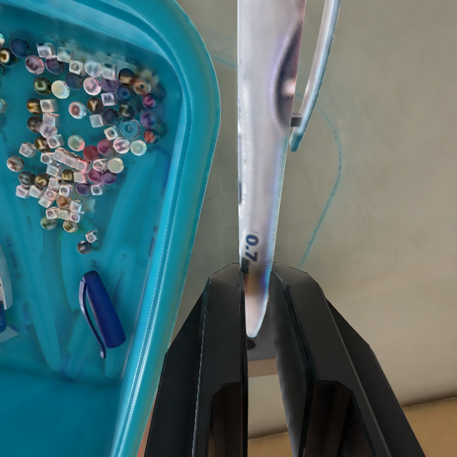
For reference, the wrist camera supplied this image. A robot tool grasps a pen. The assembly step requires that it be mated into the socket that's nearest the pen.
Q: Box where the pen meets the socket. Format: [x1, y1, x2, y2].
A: [210, 270, 310, 370]
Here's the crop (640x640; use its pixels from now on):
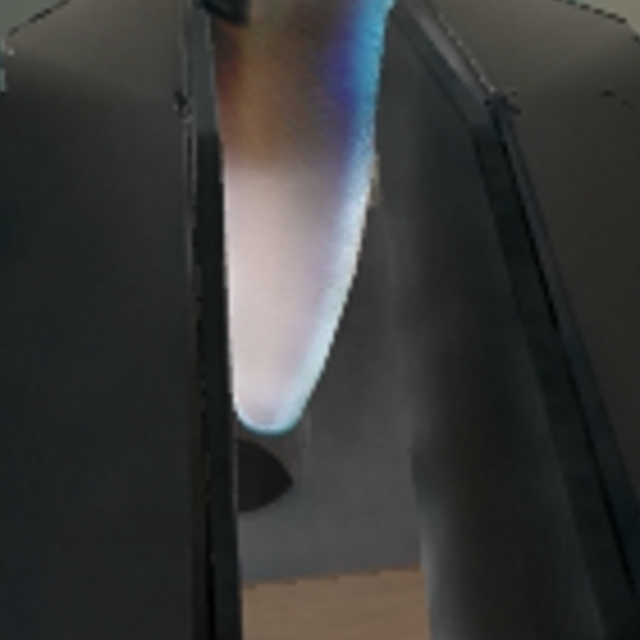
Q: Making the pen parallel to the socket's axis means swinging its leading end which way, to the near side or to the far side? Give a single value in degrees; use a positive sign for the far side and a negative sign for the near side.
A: 13
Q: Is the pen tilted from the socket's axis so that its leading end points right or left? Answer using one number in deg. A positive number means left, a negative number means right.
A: 0
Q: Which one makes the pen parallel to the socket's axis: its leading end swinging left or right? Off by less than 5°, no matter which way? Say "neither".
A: neither
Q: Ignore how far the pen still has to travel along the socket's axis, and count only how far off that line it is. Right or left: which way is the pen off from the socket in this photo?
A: It's off to the right.
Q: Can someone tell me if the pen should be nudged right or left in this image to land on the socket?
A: It should be nudged left.
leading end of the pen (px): (268, 411)
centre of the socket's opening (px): (228, 428)
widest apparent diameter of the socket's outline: 170 px
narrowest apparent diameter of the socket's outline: 164 px
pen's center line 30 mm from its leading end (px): (289, 92)
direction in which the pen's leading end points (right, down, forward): [0.01, 0.74, 0.68]
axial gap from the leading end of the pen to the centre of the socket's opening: 3.9 mm
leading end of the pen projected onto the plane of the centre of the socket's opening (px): (266, 430)
